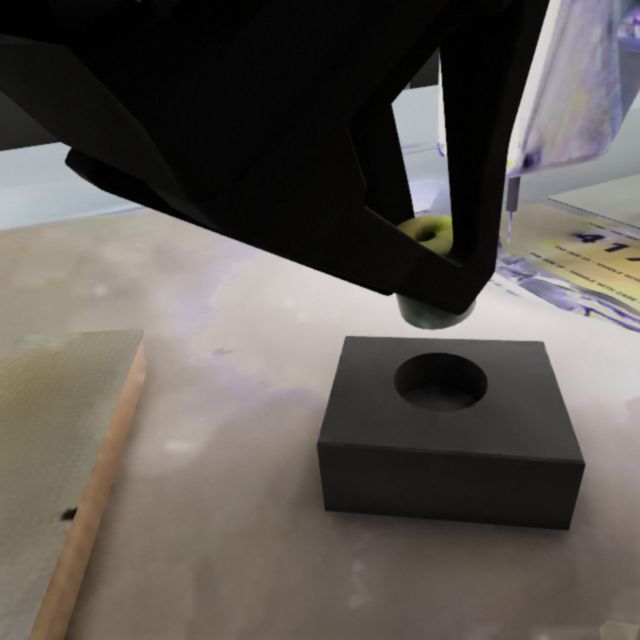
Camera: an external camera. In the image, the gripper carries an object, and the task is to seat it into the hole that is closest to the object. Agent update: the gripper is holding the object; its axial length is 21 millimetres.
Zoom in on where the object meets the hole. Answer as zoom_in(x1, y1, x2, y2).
zoom_in(230, 190, 580, 540)
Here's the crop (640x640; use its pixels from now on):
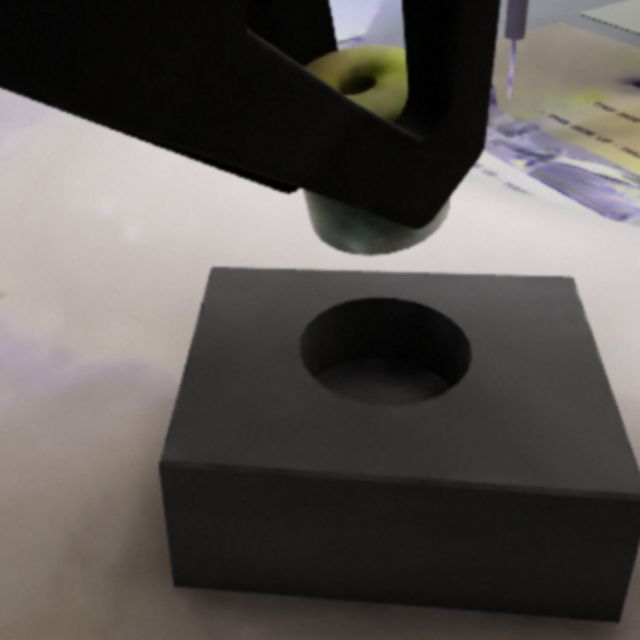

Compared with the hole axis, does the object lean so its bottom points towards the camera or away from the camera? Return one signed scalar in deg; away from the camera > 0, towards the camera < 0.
9

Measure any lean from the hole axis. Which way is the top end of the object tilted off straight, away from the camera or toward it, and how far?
Toward the camera, 9 degrees

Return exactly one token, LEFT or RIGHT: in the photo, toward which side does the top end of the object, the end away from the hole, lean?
LEFT

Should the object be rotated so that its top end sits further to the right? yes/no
yes

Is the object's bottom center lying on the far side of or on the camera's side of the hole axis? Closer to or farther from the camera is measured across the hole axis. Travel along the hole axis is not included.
Far side

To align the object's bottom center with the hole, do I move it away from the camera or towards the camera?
Towards
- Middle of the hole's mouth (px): (383, 347)
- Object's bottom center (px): (378, 208)
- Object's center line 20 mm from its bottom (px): (358, 86)
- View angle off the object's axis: 52 degrees
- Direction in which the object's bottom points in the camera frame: [0.27, 0.76, 0.59]
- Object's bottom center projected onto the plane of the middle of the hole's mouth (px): (374, 339)
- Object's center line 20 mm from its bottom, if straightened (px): (383, 73)
